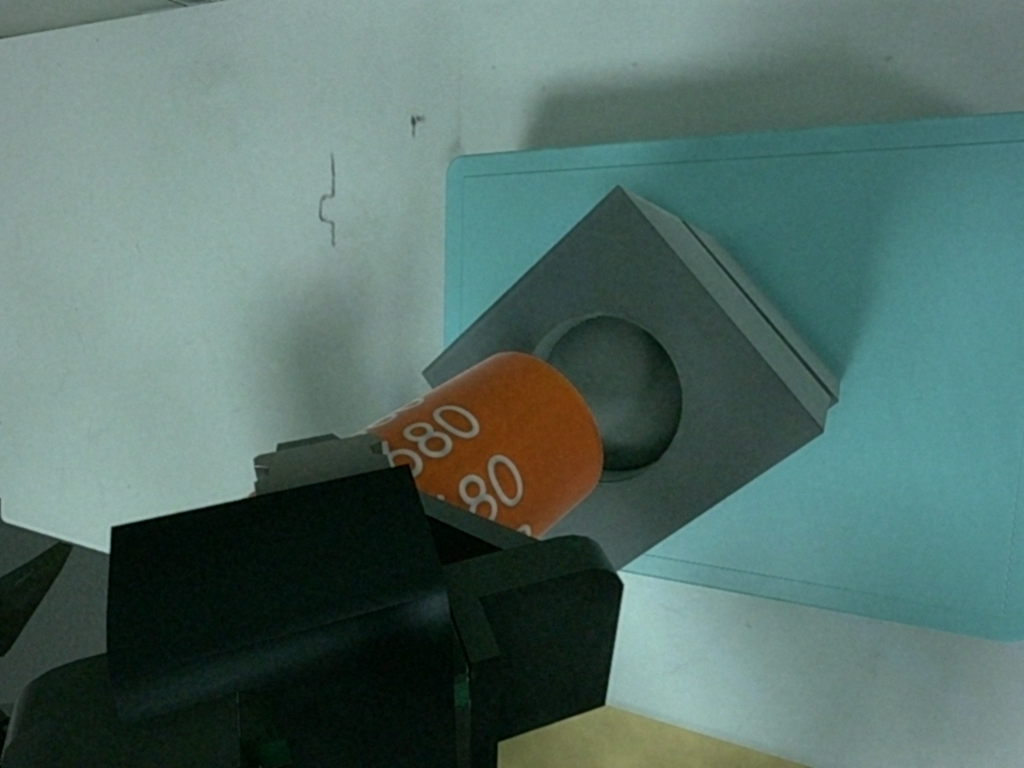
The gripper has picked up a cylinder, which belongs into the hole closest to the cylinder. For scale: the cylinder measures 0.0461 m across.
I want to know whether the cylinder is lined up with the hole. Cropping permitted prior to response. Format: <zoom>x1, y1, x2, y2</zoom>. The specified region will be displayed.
<zoom>420, 320, 780, 680</zoom>
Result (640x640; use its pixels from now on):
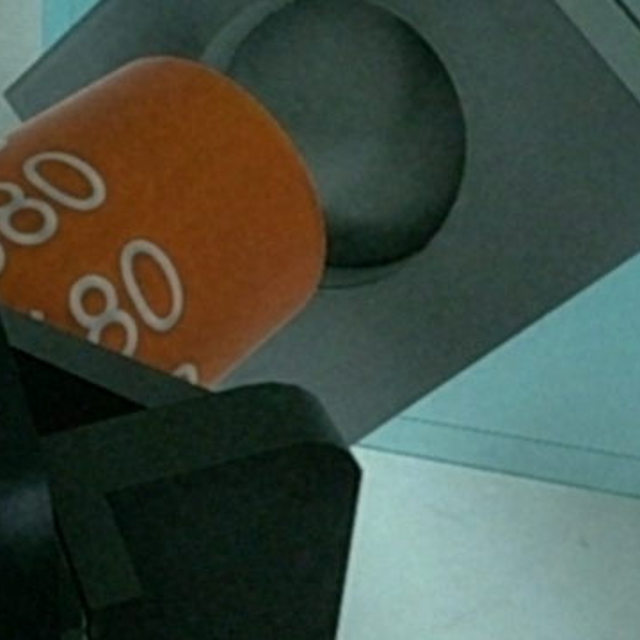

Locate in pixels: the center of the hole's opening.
(316, 140)

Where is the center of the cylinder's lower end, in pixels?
(203, 193)

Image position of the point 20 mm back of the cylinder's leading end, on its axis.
(116, 255)

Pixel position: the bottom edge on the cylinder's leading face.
(273, 322)

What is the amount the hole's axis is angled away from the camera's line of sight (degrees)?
19

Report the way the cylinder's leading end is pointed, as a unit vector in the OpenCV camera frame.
[0.65, -0.40, 0.64]

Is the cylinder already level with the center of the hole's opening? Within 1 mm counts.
no

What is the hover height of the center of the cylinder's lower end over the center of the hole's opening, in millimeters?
27.6

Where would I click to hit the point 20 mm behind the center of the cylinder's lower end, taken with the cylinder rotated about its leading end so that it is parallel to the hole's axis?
(146, 214)

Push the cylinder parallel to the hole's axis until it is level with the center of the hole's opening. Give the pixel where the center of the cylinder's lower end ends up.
(266, 169)

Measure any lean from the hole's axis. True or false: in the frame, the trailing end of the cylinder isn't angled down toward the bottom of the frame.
False

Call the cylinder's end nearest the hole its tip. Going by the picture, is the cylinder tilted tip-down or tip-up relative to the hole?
tip-up

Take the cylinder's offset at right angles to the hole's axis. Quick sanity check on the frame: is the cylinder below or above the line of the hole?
Below

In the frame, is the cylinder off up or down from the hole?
down

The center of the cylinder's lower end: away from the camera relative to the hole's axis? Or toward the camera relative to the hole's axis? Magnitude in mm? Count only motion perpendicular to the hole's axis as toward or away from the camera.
10.6 mm away

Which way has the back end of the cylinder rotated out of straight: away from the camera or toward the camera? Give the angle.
Away from the camera, 24°

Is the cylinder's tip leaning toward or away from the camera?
It's leaning toward the camera.
